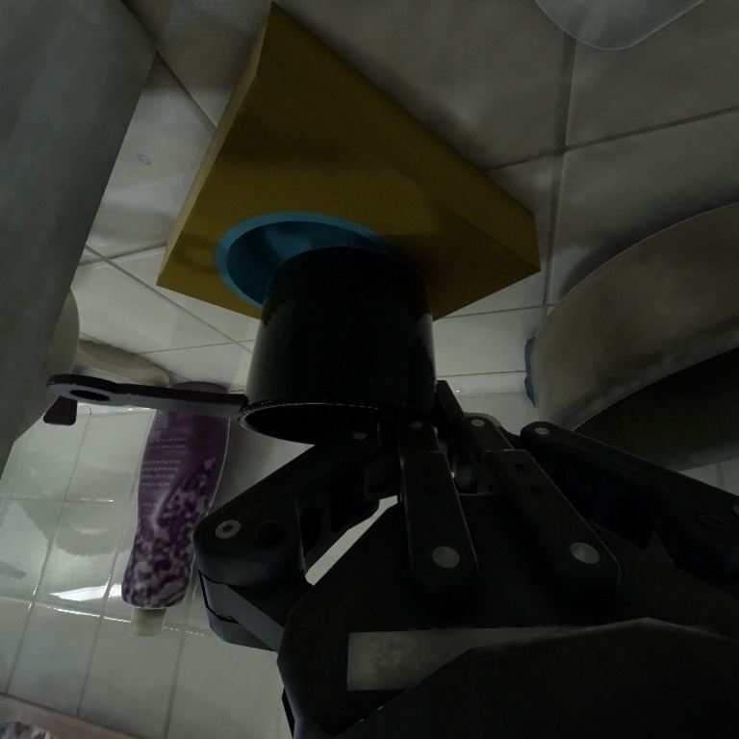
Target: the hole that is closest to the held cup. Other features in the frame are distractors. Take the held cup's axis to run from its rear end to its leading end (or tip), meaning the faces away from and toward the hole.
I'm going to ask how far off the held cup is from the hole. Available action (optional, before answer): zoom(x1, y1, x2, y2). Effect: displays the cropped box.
zoom(230, 140, 640, 550)
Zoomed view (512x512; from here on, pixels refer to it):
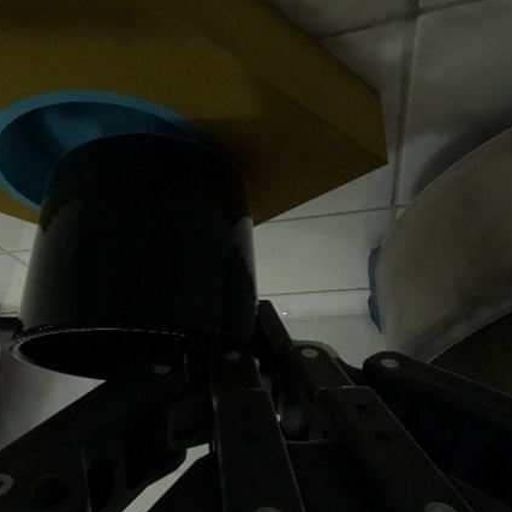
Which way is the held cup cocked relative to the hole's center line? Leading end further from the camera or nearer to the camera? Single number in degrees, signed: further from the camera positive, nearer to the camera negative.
1
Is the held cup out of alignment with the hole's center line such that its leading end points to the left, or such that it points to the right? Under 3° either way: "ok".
ok
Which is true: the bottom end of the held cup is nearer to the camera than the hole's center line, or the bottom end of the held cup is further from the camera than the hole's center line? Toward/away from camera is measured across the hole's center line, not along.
Further
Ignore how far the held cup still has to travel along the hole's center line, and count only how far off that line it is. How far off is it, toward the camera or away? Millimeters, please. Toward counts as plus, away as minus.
-2.7 mm
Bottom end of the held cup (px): (150, 191)
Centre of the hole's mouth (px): (108, 177)
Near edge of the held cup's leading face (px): (160, 129)
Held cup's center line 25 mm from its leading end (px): (145, 255)
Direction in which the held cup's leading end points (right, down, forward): [0.04, -0.93, 0.36]
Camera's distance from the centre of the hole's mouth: 17.8 cm
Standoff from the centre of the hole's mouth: 2.3 mm
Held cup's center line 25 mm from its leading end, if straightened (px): (145, 256)
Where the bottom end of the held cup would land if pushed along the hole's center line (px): (150, 186)
